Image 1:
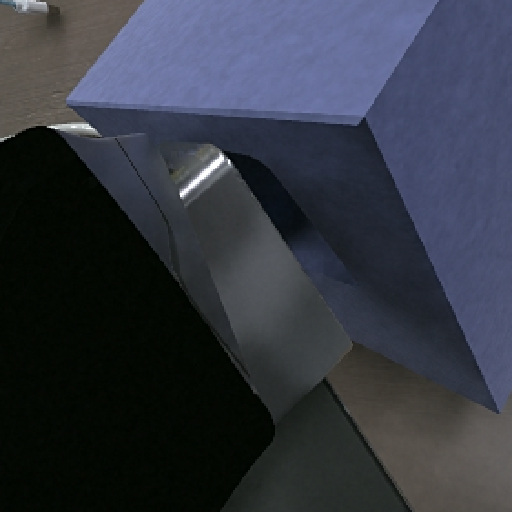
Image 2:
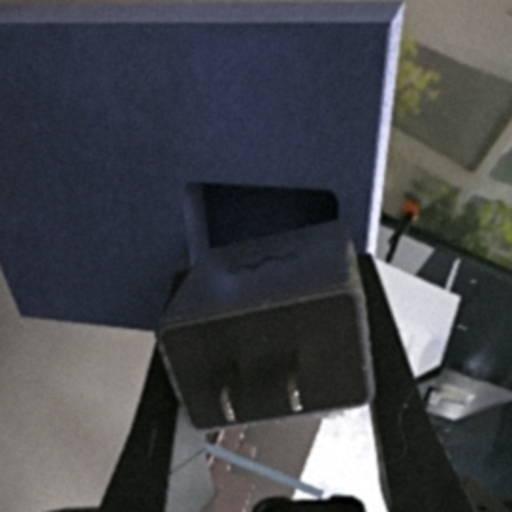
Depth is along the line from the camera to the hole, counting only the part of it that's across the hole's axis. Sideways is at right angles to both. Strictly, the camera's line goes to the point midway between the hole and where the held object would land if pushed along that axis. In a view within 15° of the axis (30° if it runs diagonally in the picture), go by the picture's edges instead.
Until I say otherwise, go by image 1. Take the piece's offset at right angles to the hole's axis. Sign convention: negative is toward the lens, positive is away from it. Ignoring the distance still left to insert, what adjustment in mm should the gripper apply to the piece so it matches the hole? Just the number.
11.6
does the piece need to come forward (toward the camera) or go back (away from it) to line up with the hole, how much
back, 11.6 mm
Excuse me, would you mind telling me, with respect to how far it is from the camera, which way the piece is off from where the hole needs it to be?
Too near the camera
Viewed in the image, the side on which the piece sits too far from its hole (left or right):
Right
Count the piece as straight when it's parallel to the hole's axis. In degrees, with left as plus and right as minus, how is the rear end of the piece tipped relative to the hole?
+14°
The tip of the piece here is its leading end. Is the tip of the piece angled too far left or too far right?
Too far right
